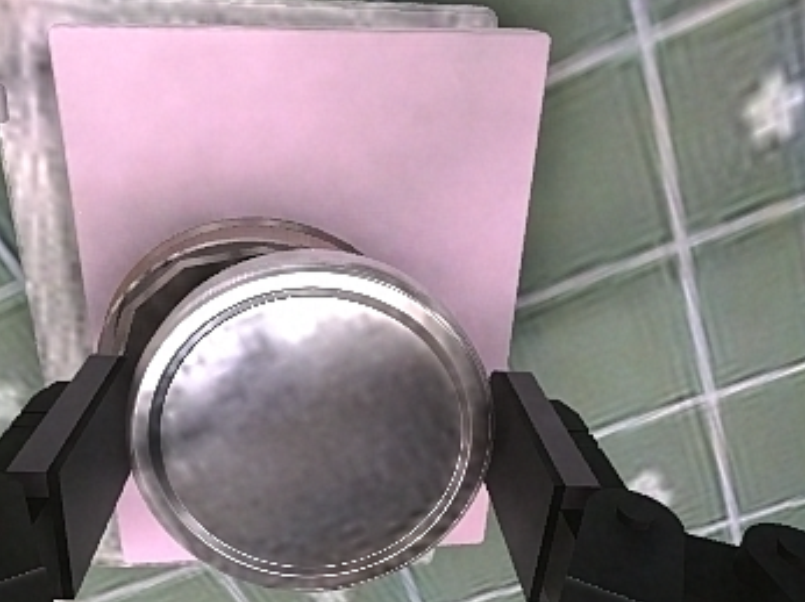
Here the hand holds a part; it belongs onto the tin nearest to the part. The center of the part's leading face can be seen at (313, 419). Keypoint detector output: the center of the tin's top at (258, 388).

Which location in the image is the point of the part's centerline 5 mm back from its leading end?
(313, 431)
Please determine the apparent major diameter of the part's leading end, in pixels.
349
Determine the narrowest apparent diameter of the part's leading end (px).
315
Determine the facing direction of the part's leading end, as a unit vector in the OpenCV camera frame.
[-0.06, -0.30, 0.95]
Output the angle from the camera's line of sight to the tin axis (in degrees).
33
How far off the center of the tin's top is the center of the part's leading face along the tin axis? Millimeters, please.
8.5 mm
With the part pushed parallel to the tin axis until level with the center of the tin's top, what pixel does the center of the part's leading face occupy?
(314, 395)
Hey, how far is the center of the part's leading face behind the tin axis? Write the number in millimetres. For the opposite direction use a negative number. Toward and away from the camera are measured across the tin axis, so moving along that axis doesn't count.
0.6
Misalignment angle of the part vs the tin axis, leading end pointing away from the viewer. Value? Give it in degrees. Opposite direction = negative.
9
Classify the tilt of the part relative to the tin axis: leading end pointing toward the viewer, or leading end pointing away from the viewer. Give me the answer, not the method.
away
